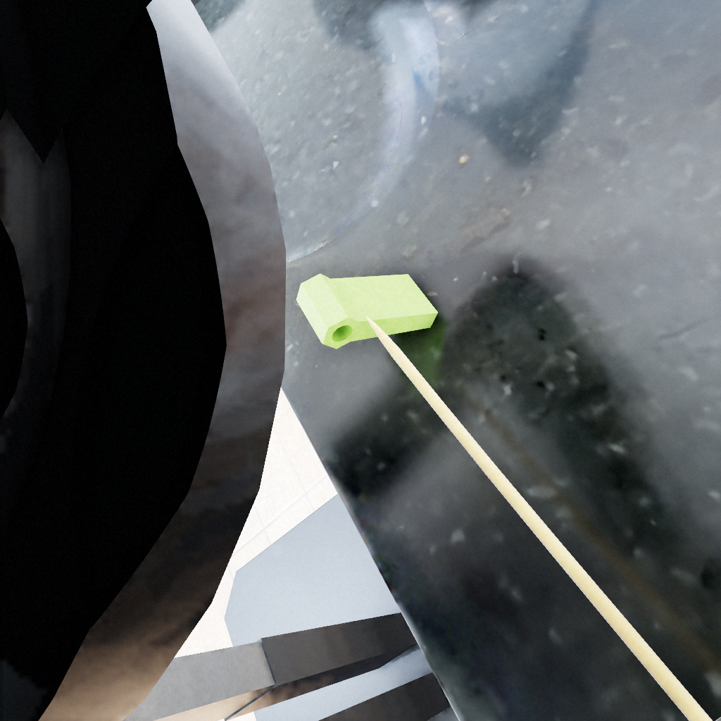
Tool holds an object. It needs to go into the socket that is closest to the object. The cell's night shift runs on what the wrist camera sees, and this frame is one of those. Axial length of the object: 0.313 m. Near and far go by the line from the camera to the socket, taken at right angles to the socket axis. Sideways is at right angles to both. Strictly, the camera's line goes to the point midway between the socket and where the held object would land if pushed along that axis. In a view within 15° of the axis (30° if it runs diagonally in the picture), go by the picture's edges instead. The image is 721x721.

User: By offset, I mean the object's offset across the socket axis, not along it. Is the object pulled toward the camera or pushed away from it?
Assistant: pulled
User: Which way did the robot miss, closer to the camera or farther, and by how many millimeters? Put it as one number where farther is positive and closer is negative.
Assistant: -9.0 mm
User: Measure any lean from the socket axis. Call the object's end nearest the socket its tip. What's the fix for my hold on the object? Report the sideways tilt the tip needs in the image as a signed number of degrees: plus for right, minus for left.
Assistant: 5°
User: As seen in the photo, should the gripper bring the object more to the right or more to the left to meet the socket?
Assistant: It should bring it more to the left.
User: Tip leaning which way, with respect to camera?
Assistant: Away from the camera.
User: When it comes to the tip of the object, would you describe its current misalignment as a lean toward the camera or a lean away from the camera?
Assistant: Away
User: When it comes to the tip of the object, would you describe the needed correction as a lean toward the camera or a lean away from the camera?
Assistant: Toward
